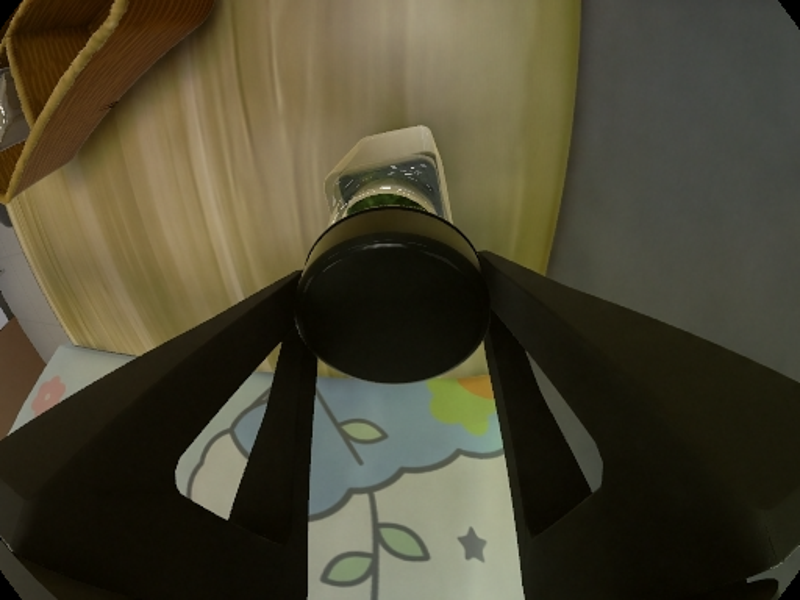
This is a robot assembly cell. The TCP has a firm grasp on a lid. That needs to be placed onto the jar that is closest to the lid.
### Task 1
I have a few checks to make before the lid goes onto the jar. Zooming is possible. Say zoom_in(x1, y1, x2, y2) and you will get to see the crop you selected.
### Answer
zoom_in(230, 50, 540, 360)
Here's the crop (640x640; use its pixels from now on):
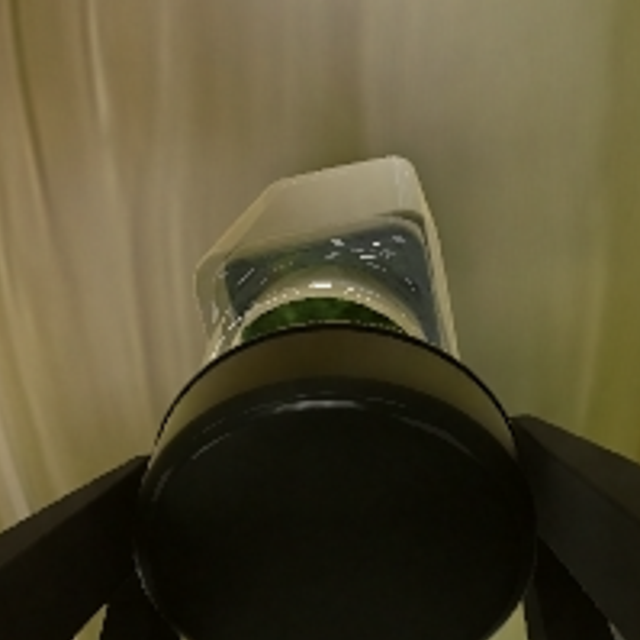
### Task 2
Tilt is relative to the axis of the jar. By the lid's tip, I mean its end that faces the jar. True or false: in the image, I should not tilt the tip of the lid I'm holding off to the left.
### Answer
True
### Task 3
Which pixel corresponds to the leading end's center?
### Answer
[336, 495]
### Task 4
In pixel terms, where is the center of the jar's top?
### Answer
[322, 403]
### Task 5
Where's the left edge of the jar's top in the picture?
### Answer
[196, 385]
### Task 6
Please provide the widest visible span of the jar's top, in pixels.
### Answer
256
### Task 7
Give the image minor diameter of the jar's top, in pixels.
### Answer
227
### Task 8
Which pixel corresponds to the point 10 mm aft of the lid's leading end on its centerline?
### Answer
[335, 552]
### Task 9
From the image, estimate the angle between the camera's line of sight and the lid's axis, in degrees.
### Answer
37.1
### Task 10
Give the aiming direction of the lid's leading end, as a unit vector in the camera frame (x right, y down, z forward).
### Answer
[0.00, -0.63, 0.78]
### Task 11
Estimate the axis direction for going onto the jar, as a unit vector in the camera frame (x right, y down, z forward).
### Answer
[0.05, -0.60, 0.80]
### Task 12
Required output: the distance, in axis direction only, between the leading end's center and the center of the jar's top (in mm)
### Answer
23.1
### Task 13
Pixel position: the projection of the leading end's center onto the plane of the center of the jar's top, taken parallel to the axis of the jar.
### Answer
[347, 403]
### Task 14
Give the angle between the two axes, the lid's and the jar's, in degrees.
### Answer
3.7
